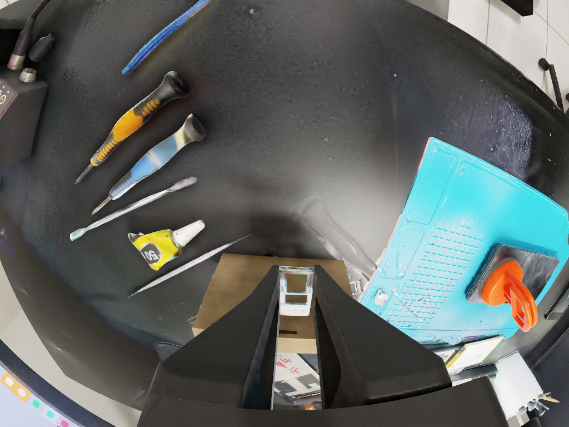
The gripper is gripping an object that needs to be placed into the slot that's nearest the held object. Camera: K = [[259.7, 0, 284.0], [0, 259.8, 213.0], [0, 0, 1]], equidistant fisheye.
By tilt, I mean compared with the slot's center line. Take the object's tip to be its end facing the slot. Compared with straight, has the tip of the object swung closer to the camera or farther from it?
farther

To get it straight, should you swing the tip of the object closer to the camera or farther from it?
closer

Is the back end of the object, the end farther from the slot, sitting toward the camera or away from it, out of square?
Toward the camera

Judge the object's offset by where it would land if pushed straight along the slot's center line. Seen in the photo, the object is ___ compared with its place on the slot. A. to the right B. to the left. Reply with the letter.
A

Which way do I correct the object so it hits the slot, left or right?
left
